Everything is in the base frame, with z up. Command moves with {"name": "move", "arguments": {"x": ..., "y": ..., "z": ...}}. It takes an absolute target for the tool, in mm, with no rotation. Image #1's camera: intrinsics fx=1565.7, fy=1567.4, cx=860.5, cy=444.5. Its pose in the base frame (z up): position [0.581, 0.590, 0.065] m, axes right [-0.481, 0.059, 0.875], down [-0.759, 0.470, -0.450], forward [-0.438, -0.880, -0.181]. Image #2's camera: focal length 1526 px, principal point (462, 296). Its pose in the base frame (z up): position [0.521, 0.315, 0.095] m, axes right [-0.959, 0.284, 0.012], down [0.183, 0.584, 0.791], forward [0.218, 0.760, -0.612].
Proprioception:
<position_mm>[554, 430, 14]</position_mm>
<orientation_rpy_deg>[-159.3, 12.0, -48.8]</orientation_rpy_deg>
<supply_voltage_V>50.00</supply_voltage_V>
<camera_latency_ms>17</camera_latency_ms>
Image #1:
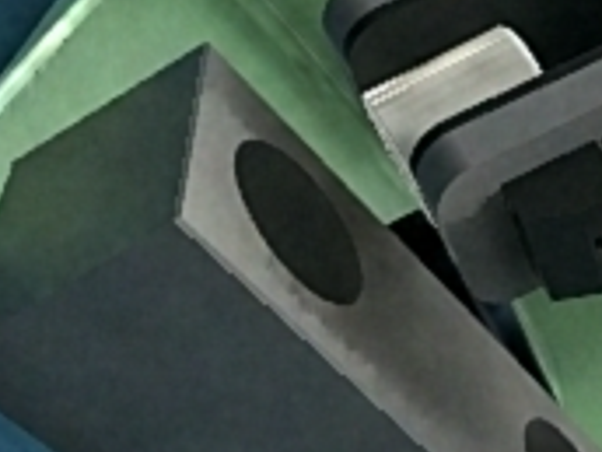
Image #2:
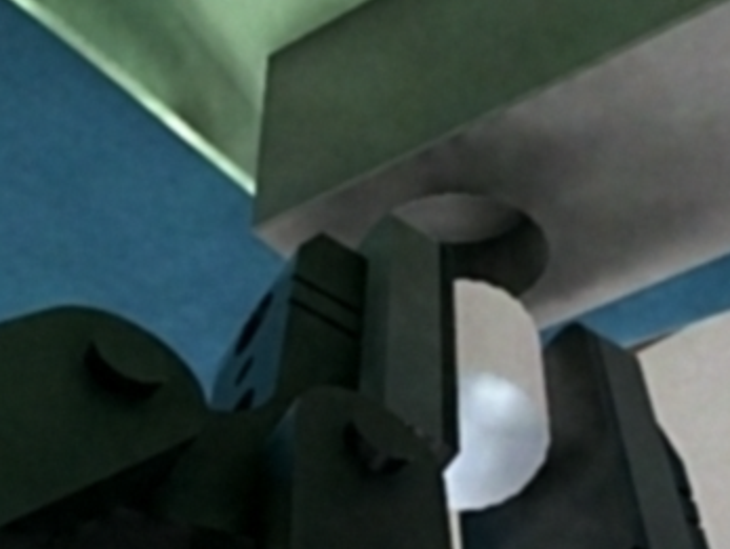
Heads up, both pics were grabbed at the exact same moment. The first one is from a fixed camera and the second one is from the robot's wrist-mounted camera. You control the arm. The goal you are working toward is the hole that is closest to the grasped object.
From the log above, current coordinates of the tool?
[554, 430, 14]
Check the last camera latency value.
17 ms
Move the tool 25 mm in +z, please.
{"name": "move", "arguments": {"x": 554, "y": 430, "z": 39}}
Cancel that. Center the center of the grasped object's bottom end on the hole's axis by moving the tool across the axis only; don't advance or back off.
{"name": "move", "arguments": {"x": 554, "y": 430, "z": 14}}
